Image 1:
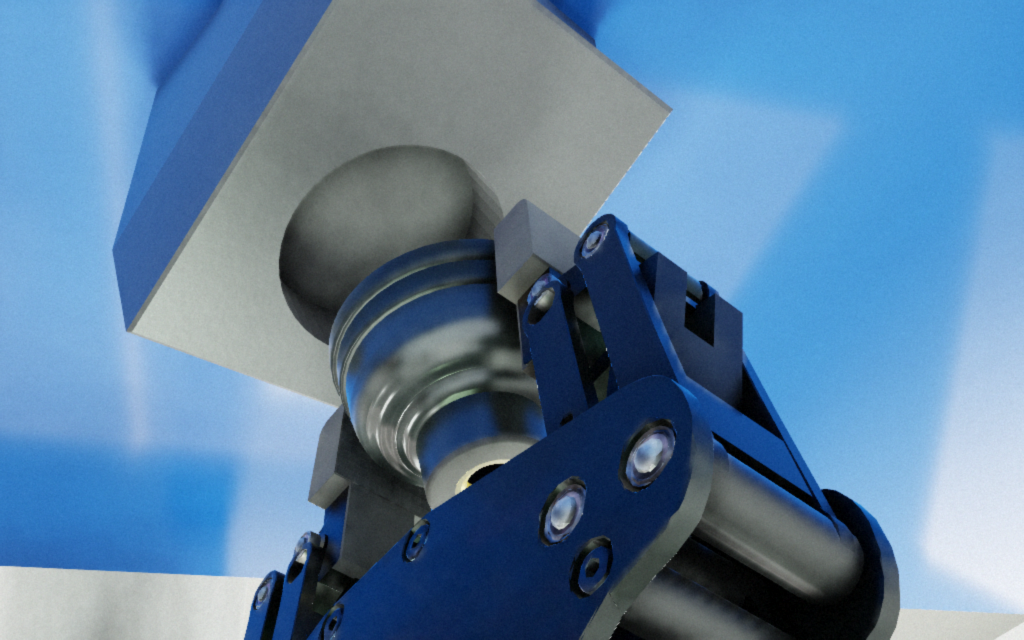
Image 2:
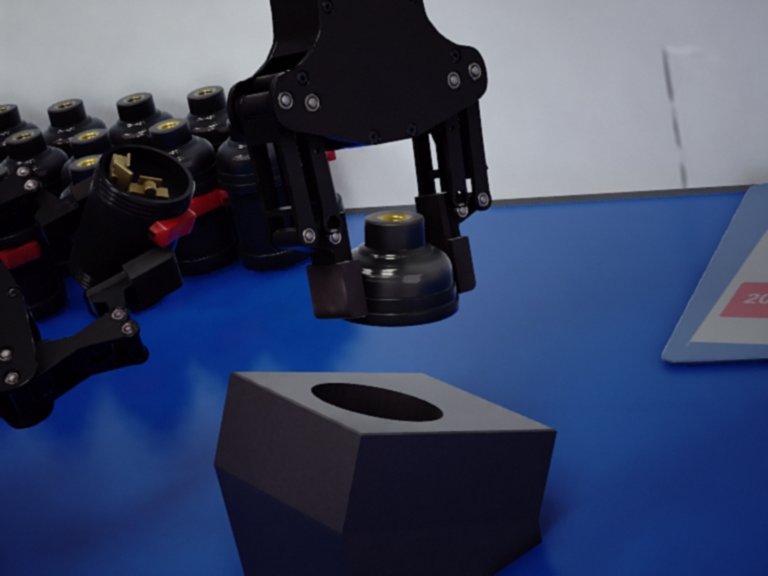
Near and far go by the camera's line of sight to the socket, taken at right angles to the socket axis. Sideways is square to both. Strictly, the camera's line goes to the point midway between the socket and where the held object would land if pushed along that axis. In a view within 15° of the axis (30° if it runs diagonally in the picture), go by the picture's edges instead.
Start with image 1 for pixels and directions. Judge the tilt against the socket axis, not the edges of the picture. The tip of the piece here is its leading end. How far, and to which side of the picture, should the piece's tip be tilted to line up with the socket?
13° to the left

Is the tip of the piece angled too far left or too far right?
Too far right

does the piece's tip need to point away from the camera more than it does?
yes

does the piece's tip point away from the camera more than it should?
no
